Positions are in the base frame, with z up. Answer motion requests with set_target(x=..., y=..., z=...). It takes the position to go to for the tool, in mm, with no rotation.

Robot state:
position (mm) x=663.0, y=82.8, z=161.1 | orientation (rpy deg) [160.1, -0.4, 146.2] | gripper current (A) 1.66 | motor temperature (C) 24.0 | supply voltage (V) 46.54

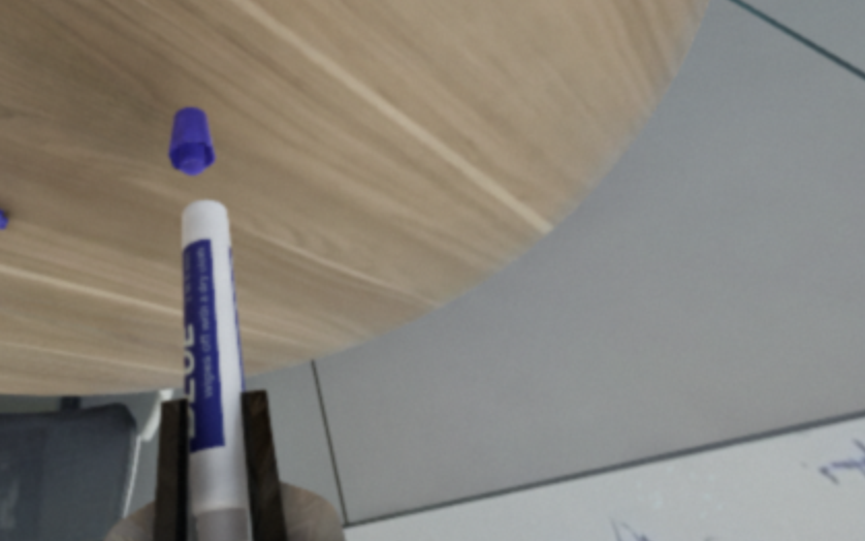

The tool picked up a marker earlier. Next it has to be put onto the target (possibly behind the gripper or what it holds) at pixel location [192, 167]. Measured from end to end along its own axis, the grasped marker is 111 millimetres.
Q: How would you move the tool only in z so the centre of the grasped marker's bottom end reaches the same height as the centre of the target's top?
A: set_target(x=663.0, y=82.8, z=142.5)
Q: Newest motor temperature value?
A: 24.0 C
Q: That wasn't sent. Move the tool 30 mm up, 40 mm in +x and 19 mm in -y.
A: set_target(x=703.0, y=63.8, z=191.1)
